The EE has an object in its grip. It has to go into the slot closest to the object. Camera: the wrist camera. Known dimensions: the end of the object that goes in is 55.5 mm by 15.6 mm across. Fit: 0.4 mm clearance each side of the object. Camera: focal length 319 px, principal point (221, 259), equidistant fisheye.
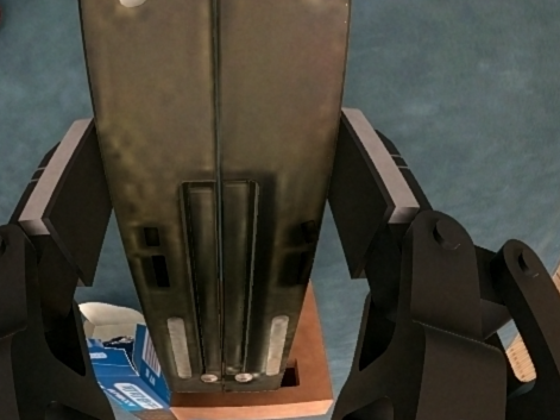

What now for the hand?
Swing the object's tail end 5° left and 3° towards the camera, pivoting on its leading end. Shift the object 11.2 mm right and 2.0 mm away from the camera. Then push it straight in.
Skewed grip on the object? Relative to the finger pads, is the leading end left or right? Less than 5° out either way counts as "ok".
ok
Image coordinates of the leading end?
(223, 379)
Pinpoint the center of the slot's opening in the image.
(244, 375)
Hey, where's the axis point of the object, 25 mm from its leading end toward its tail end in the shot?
(222, 354)
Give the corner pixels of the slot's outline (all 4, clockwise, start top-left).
(192, 363), (296, 357), (300, 385), (190, 390)
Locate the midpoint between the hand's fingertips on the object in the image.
(217, 142)
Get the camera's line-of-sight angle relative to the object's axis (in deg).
27°
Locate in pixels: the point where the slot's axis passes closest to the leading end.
(244, 372)
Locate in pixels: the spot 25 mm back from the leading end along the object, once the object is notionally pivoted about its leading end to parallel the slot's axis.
(218, 357)
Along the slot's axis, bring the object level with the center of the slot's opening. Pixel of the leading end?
(224, 382)
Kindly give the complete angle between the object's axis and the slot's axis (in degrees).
6°
